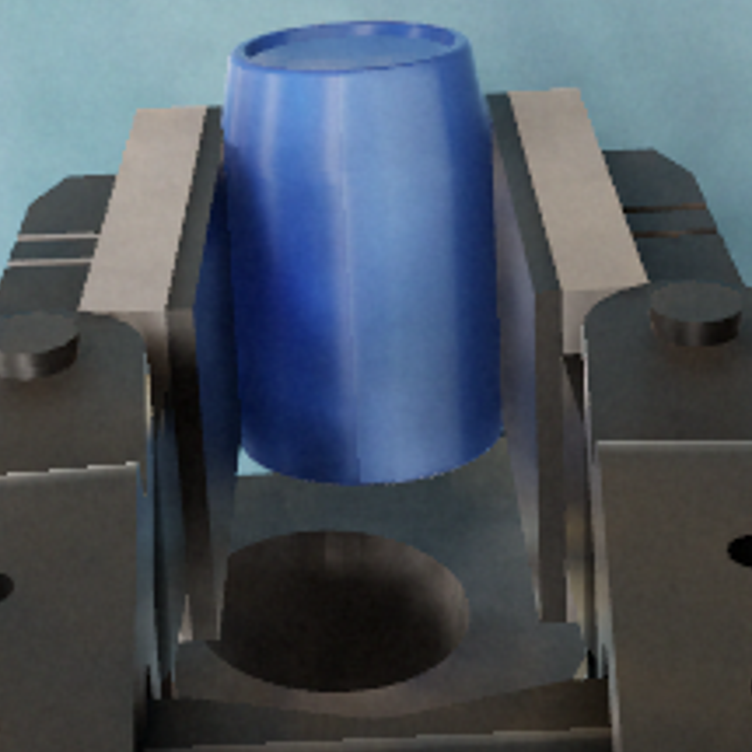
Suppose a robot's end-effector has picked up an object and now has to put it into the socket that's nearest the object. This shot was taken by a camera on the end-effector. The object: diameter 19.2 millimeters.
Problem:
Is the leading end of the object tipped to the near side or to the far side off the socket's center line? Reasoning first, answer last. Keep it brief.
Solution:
If it were straight, the object would be seen about 60° from end-on
It's seen about 68° from end-on
Its rear end leans 68 - 60 = 8° to the far side, so its leading end points to the near side
Answer: Near side
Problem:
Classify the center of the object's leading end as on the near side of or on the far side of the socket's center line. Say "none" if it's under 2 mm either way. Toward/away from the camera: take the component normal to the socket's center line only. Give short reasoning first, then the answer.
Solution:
Leading end at [371, 433], socket at [331, 606]
Gap along the axis ≈ 10.6 mm
Pushed straight in, it lands at [367, 557]
Its miss has a component of 49.5 px to the far side
Scale that way ≈ 7.86 px/mm
Offset = 49.5 / 7.86 = 6.3 mm
Answer: Far side
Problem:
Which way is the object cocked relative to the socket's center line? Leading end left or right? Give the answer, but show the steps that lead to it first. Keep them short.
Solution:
Leading end at [371, 433]
20 mm back along its center line: [356, 167]
If it were straight, that would be at [380, 180]
The difference has a component of 23.5 px left
At about 14.29 px/mm, that's 23.5 / 14.29 = 1.6 mm
Its rear end leans asin(1.6 / 20) = 5° that way, so its leading end points right
Answer: Right
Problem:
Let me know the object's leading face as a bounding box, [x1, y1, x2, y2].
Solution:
[239, 384, 502, 487]
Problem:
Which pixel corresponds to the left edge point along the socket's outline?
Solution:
[193, 602]
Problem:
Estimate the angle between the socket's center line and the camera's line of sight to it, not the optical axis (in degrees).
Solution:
55
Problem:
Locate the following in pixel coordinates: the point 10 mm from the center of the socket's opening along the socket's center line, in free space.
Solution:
[334, 485]
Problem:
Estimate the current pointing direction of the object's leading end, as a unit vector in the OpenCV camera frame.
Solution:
[0.05, 0.97, 0.22]
